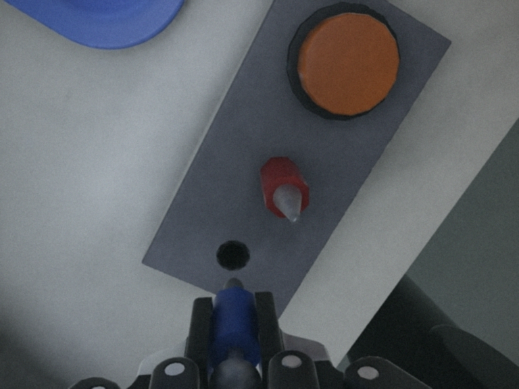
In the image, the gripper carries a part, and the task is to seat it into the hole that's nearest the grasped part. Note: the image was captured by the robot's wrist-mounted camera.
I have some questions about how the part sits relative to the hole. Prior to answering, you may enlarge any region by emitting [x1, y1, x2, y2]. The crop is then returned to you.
[170, 220, 280, 330]
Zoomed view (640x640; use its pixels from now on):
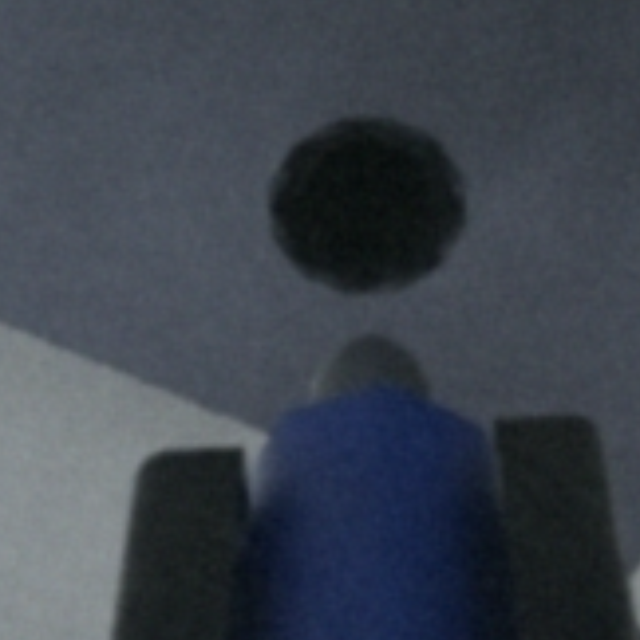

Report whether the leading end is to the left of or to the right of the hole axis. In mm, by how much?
0 mm

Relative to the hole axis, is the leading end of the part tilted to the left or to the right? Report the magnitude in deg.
0.3° right

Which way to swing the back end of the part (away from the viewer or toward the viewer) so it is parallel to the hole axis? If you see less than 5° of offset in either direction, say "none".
none

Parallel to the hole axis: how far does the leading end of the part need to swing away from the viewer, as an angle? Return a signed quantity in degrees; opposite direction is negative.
-2.0
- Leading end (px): (371, 365)
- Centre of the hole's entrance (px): (367, 207)
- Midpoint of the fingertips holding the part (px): (377, 568)
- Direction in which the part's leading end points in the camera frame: [-0.06, -0.30, 0.95]
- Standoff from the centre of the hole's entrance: 24 mm
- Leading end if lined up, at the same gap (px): (372, 364)
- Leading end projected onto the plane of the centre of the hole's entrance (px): (367, 208)
